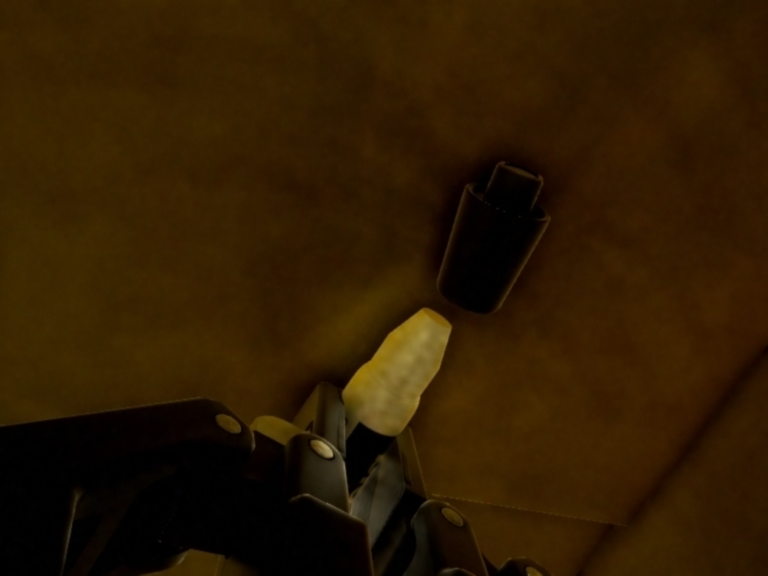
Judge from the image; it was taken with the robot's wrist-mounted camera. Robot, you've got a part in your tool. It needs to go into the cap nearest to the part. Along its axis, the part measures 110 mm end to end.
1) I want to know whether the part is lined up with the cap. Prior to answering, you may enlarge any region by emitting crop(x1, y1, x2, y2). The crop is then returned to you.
crop(250, 160, 540, 450)
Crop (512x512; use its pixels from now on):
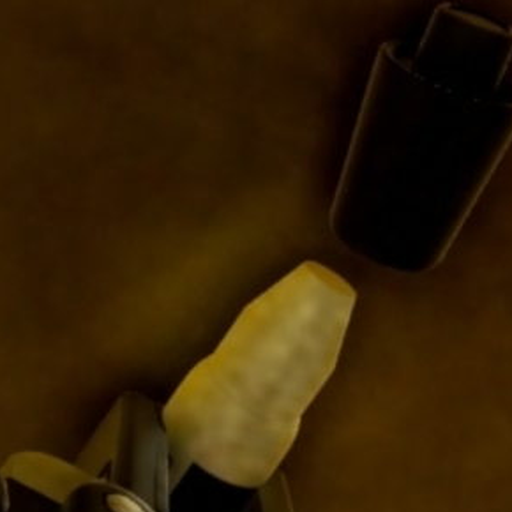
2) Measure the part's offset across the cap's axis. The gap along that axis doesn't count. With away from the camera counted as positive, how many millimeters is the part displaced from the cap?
-1.7 mm
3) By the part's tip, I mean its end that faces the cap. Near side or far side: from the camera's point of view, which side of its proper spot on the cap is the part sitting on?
Near side
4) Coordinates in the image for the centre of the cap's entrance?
(385, 237)
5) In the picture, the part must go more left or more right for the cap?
More right
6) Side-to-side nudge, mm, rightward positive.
4.4 mm
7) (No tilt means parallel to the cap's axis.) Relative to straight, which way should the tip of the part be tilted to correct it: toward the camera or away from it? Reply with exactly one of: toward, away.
toward
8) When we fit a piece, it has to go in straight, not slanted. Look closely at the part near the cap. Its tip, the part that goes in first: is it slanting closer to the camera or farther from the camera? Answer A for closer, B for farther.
B
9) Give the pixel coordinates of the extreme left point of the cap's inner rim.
(332, 215)
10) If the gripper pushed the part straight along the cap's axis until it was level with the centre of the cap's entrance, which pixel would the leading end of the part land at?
(351, 228)
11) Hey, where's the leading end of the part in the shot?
(330, 278)
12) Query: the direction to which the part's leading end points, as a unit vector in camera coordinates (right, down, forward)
[0.53, -0.81, -0.25]
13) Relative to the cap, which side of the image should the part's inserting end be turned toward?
Left
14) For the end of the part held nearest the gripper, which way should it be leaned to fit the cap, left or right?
right
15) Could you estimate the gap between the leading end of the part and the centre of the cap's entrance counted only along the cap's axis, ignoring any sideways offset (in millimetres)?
7.8
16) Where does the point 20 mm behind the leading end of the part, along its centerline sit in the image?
(249, 395)
